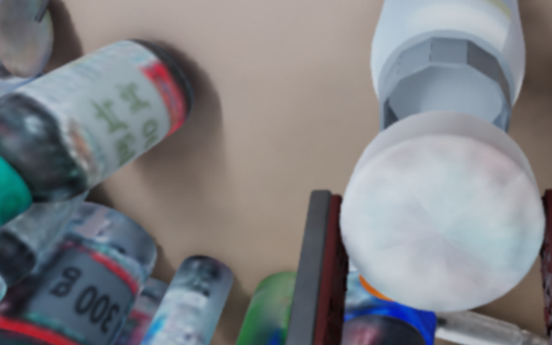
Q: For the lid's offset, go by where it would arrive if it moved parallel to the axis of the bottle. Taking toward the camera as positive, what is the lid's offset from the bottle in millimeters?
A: 3.2 mm
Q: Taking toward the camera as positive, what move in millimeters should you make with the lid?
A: -3.2 mm
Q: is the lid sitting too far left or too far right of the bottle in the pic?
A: too far right
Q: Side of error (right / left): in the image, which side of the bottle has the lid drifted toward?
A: Right
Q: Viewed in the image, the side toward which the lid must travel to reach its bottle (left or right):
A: Left
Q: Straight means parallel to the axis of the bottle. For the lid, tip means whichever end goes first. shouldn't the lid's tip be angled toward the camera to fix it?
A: yes
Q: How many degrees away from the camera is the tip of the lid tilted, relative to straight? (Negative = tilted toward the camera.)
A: 17°
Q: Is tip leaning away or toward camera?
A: away
